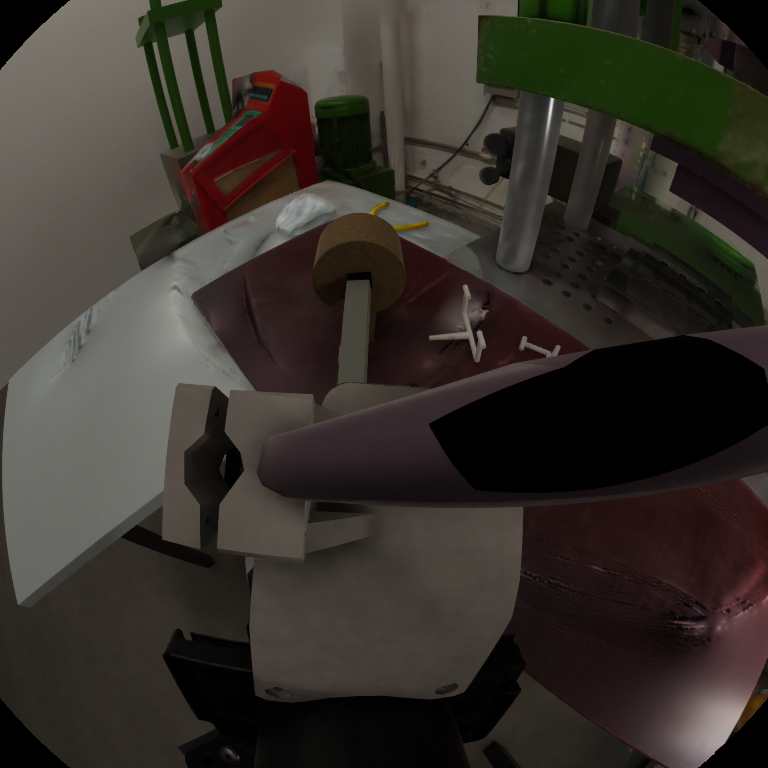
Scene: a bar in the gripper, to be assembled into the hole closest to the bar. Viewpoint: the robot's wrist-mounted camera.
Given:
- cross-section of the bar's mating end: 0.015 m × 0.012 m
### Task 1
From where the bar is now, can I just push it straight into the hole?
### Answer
No. Tilt the bar's tail end 3 degrees right and 14 degrees towards the camera, pivoting on its leading end. Then slide it straight in.

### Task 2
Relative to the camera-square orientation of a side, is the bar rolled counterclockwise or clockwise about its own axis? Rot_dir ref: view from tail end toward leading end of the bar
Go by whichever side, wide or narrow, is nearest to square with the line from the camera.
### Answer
counterclockwise

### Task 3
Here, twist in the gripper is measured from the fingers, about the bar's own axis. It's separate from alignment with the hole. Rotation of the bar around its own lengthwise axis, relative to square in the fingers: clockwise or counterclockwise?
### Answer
counterclockwise

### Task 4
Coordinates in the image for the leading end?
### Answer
(359, 285)

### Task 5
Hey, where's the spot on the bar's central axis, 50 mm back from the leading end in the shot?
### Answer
(354, 351)

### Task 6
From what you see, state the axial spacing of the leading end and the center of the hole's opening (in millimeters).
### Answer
5.3 mm

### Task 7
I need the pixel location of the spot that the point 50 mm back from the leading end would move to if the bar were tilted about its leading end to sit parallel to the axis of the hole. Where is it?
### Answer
(358, 339)

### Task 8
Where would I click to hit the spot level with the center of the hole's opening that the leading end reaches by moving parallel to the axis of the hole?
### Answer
(359, 280)

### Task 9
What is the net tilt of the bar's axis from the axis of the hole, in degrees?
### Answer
15 degrees
